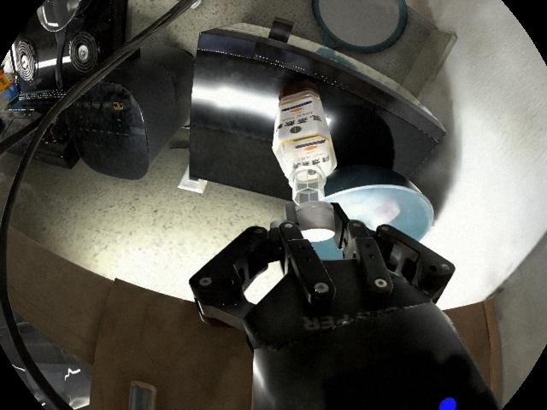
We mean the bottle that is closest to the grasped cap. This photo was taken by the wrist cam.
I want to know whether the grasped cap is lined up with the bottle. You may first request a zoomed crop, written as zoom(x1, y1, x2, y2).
zoom(270, 150, 370, 250)
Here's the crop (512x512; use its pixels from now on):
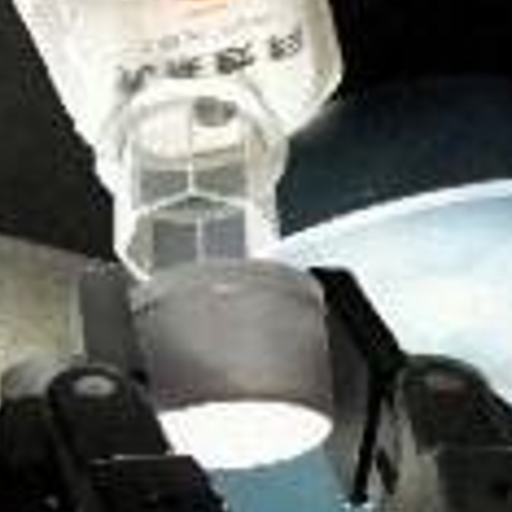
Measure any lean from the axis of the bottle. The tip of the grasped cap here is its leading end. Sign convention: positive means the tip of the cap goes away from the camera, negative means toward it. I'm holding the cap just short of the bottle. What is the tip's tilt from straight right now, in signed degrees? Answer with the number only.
-14
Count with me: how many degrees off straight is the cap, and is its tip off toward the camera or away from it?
14 degrees, toward the camera.
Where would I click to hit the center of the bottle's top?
(197, 247)
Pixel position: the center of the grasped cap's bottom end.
(221, 302)
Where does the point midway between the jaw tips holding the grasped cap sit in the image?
(209, 323)
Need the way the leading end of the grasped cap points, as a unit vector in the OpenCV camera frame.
[0.01, -0.90, 0.43]
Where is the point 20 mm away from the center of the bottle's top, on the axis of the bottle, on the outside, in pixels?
(202, 348)
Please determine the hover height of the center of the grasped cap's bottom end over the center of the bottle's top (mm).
11.5 mm
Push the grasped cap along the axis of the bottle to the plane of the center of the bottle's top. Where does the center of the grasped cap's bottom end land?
(217, 246)
